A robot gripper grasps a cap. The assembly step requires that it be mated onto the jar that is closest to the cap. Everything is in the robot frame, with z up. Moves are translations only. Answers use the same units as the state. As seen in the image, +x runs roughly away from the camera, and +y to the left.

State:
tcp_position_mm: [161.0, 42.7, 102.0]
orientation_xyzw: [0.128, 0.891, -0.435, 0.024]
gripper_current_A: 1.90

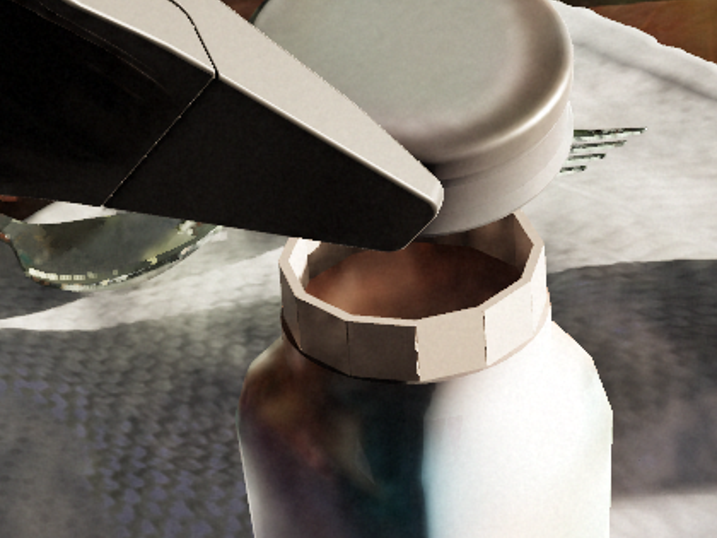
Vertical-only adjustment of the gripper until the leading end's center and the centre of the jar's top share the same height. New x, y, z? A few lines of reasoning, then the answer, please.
Now at [161.0, 42.7, 102.0]
Move by [0.0, 0.0, -30.7]
x: 161.0 + 0.0 = 161.0
y: 42.7 + 0.0 = 42.7
z: 102.0 - 30.7 = 71.3
Answer: [161.0, 42.7, 71.3]
